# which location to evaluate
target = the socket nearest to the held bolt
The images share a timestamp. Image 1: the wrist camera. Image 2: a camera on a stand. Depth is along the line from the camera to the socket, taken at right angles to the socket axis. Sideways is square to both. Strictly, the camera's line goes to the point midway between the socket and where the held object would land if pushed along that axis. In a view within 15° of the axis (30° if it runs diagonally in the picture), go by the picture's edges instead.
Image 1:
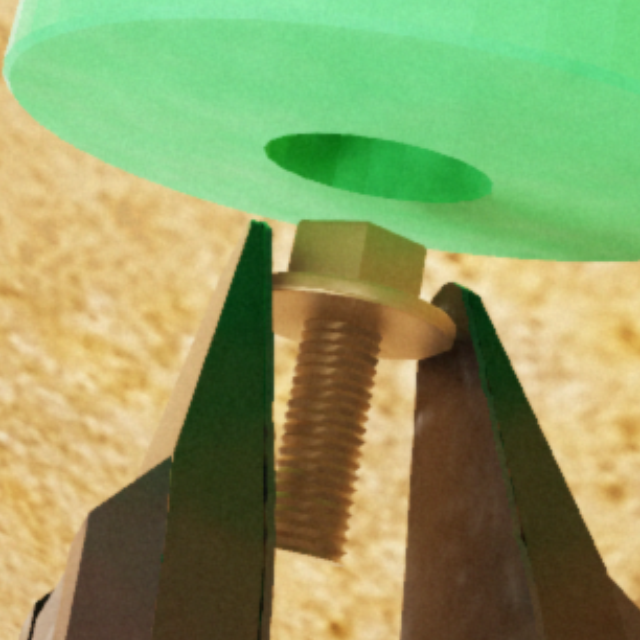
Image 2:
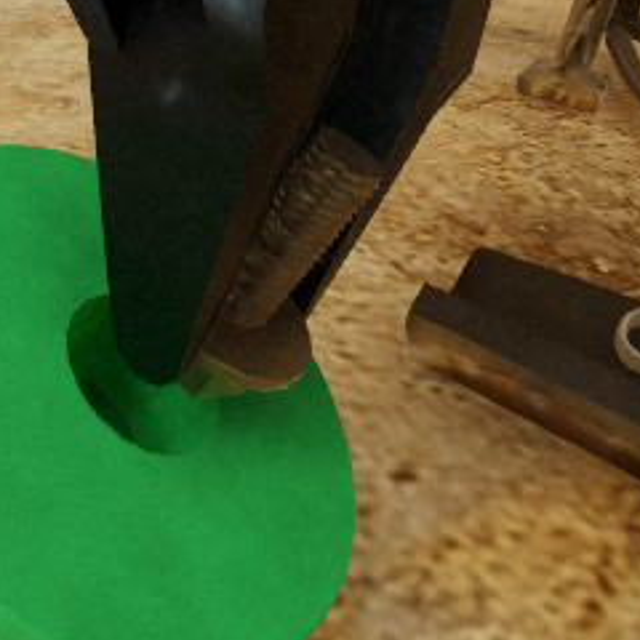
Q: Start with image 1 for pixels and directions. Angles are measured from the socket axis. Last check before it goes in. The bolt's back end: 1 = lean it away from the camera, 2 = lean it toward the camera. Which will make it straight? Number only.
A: 1

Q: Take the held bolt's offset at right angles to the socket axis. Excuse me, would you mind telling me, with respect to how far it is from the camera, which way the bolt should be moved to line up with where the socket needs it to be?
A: Nearer the camera

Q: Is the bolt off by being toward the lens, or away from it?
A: Away from the lens, 1.7 mm.
